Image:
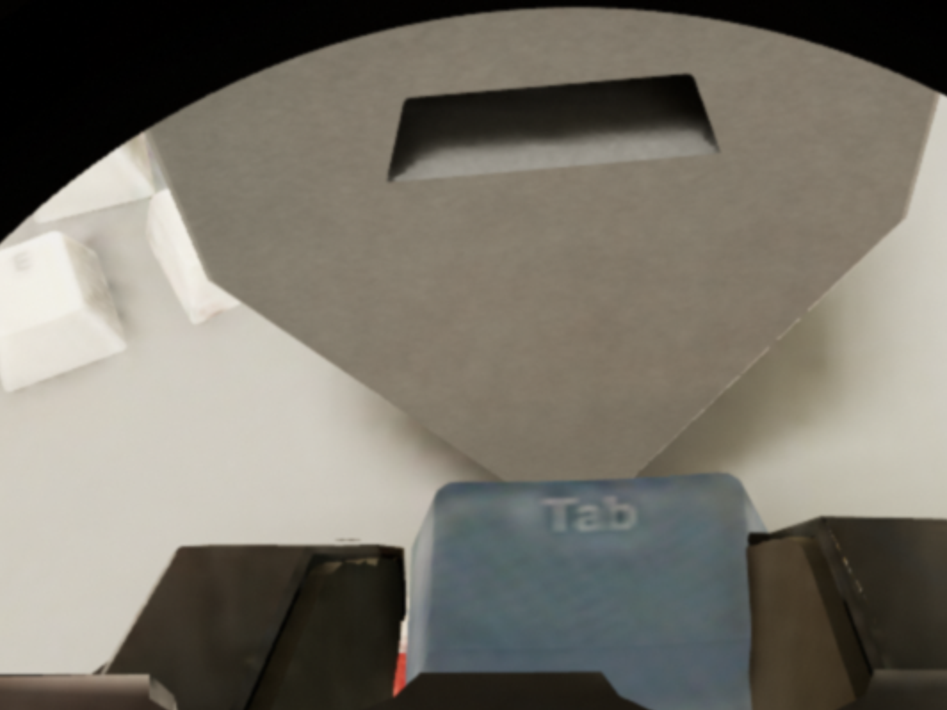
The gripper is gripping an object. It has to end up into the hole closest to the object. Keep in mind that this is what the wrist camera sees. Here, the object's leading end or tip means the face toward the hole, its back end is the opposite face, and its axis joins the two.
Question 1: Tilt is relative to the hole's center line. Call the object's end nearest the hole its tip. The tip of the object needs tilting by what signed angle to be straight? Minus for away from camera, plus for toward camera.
+10°
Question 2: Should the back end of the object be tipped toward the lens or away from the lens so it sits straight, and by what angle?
Away from the lens, 10°
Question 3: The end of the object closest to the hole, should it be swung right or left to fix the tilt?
It should be swung left.
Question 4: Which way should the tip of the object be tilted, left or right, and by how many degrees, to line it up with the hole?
Left, 3 degrees
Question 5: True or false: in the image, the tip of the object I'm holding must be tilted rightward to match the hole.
False
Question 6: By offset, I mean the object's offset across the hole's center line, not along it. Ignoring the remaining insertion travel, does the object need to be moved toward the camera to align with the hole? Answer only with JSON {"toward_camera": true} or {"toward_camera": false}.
{"toward_camera": false}
